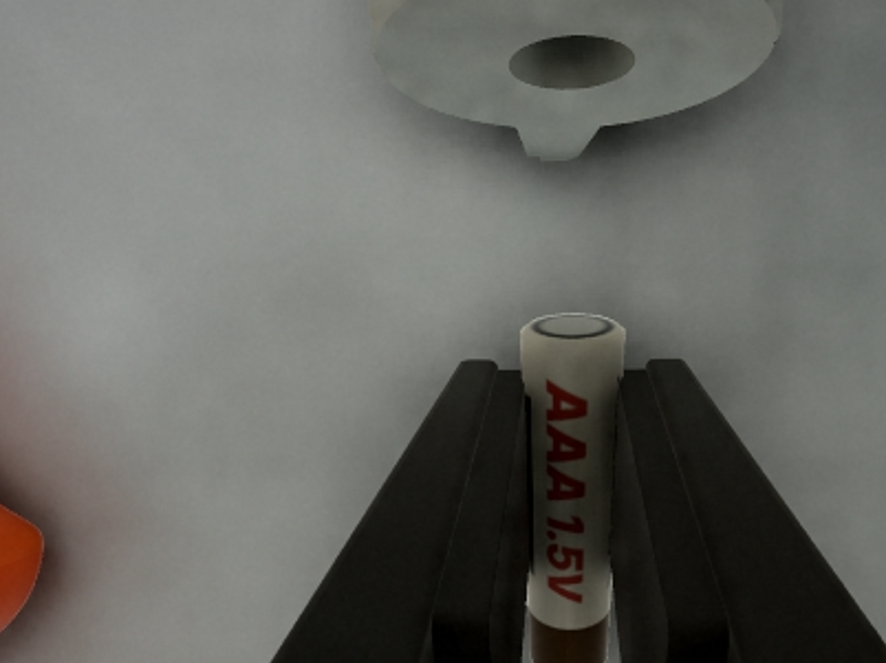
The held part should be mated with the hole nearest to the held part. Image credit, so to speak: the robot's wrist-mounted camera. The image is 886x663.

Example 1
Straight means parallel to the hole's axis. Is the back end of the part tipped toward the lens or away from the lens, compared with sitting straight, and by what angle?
Away from the lens, 19°
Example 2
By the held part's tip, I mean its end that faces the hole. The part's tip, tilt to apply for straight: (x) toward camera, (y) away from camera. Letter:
y
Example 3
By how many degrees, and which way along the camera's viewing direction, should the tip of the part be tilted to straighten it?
19° away from the camera
